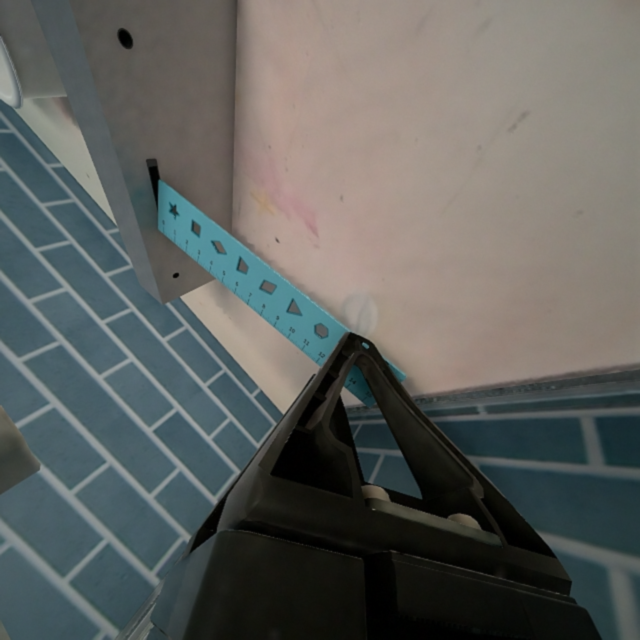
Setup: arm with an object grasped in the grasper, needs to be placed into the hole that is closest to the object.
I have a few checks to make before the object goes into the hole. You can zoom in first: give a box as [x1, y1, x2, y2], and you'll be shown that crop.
[80, 140, 300, 360]
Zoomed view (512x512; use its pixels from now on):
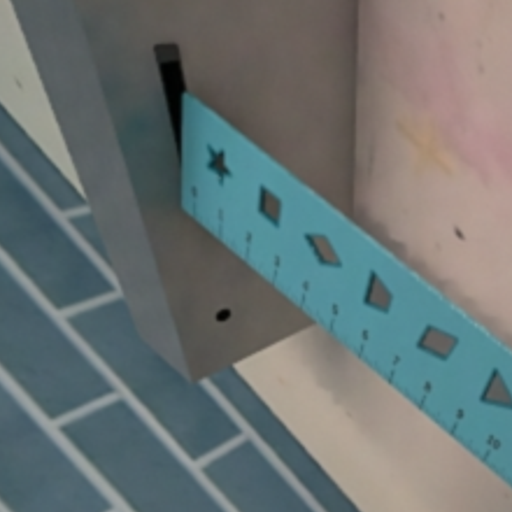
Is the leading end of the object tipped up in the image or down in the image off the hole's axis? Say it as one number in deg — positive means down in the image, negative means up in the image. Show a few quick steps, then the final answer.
Leading end at [184, 153]
50 mm back along its center line: [328, 271]
If it were straight, that would be at [327, 267]
The difference has a component of 2.9 px down in the image
At about 4.34 px/mm, that's 2.9 / 4.34 = 0.7 mm
Its tail end leans asin(0.7 / 50) = 1° that way, so its leading end points up in the image
So: -1
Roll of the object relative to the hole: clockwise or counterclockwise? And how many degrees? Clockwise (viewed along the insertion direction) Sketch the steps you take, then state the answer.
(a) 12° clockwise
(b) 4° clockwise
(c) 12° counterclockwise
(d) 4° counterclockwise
Across its leading end, its midline runs from [184, 207] to [185, 91]
Matched to the hole, that would run from [195, 205] to [172, 91]
So it's rolled about 12° clockwise
So: a
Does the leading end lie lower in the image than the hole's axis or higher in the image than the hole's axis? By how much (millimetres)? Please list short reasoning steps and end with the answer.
Leading end at [184, 153], hole at [184, 133]
Gap along the axis ≈ 1.5 mm
Pushed straight in, it lands at [181, 150]
Its miss has a component of 15.4 px down in the image
Scale that way ≈ 4.1 px/mm
Offset = 15.4 / 4.1 = 3.8 mm
So: Lower, 3.8 mm
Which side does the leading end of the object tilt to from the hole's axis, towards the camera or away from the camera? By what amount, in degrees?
Towards, 1°
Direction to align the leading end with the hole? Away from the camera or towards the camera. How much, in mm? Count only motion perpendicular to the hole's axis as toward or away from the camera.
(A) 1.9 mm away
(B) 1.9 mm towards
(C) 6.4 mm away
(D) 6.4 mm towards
B
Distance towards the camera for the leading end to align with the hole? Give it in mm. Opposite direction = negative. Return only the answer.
1.9
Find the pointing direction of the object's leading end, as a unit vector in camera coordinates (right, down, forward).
[-0.77, -0.62, 0.15]
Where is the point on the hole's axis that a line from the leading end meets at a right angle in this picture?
[188, 136]
